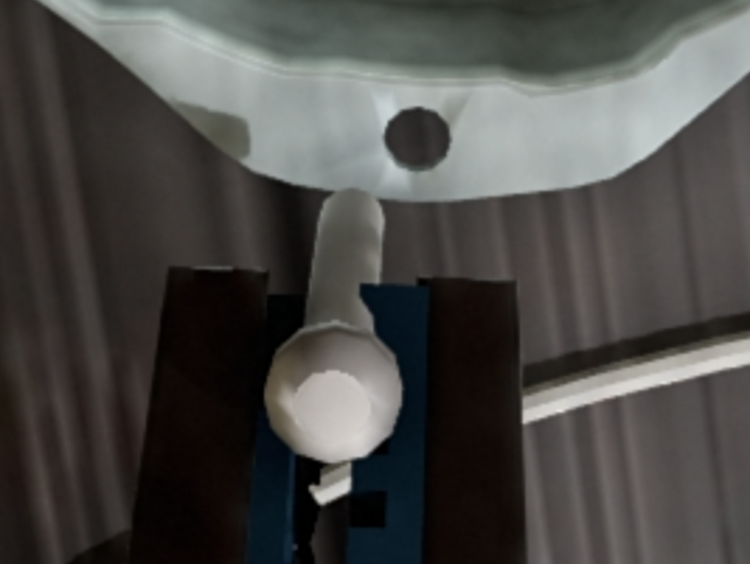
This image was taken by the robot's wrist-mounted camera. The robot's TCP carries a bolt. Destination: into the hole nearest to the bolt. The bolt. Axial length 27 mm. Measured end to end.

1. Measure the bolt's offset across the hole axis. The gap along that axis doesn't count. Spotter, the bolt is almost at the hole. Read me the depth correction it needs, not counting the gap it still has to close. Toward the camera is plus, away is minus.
+2.4 mm
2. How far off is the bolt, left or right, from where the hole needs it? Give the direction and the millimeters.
4.2 mm left
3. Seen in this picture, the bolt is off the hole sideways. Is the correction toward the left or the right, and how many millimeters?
Toward the right, 4.2 mm
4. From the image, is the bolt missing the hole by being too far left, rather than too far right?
Yes
